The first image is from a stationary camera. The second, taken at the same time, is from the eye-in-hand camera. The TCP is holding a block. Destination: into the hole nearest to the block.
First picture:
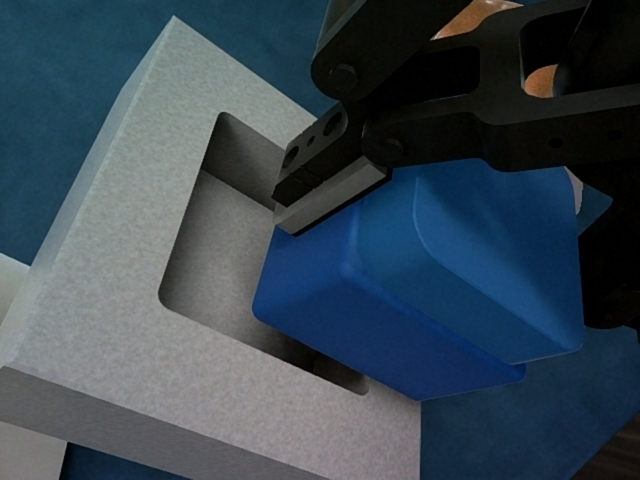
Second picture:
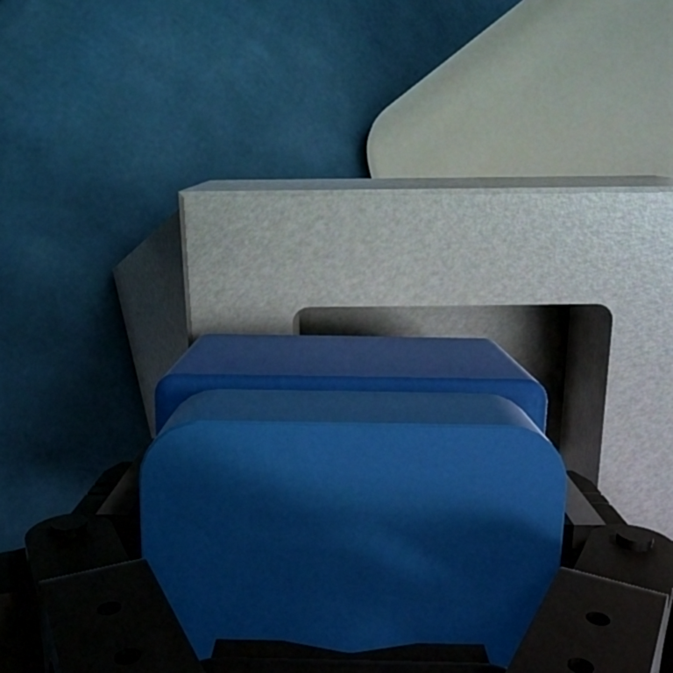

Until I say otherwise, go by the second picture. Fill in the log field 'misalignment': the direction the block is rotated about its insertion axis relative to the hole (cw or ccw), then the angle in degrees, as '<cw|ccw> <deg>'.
cw 2

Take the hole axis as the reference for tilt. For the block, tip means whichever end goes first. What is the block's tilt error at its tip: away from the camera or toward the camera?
The tip is off by 4° away from the camera.

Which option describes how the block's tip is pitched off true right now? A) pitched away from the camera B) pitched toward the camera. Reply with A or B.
A

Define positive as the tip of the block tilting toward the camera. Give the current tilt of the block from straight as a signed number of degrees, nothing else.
-4

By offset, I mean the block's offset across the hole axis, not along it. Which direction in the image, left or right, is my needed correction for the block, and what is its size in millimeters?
Right, 23.8 mm
